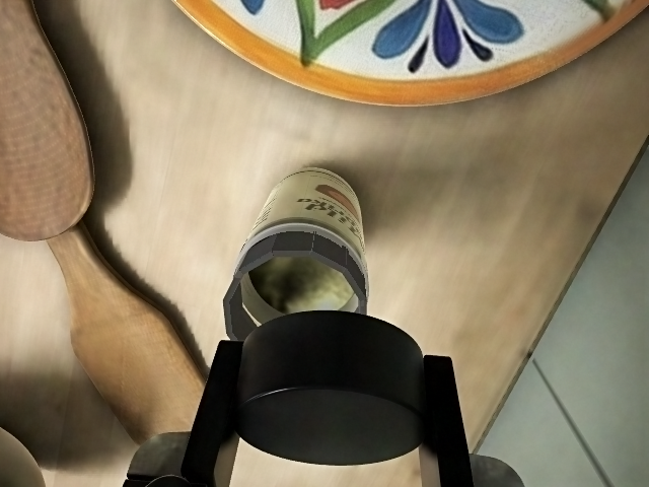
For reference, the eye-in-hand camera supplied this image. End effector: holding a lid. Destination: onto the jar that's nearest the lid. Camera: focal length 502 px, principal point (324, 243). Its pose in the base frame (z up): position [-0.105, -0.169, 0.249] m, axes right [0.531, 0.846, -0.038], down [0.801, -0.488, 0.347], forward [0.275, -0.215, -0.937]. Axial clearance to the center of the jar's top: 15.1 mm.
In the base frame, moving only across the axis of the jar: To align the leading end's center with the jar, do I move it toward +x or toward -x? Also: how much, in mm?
10.5 mm -x
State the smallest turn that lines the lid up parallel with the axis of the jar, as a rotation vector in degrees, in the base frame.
[-15, -23, 0]
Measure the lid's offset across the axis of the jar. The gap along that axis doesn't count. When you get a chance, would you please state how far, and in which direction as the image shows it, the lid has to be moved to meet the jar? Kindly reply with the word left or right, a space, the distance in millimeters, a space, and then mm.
left 12.1 mm
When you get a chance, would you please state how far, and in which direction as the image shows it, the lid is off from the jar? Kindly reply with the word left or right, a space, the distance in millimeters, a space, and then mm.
right 12.1 mm
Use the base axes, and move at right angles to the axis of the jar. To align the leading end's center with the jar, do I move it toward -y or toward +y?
-y
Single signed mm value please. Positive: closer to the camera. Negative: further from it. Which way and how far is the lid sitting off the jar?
-3.8
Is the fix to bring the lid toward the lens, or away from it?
Toward the lens, 3.8 mm.
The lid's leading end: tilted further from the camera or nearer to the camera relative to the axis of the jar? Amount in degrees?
27 degrees nearer
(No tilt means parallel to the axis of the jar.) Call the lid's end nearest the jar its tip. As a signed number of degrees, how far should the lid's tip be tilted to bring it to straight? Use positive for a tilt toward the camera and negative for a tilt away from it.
-27°
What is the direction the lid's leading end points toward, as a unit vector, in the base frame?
[-0.39, 0.25, -0.89]
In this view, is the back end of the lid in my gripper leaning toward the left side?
No
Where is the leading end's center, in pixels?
(332, 360)
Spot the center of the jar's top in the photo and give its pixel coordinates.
(295, 317)
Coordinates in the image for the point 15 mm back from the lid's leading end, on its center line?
(330, 413)
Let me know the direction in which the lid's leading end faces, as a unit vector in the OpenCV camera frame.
[0.04, -0.74, 0.67]
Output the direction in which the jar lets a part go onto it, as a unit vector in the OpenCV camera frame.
[0.04, -0.35, 0.94]
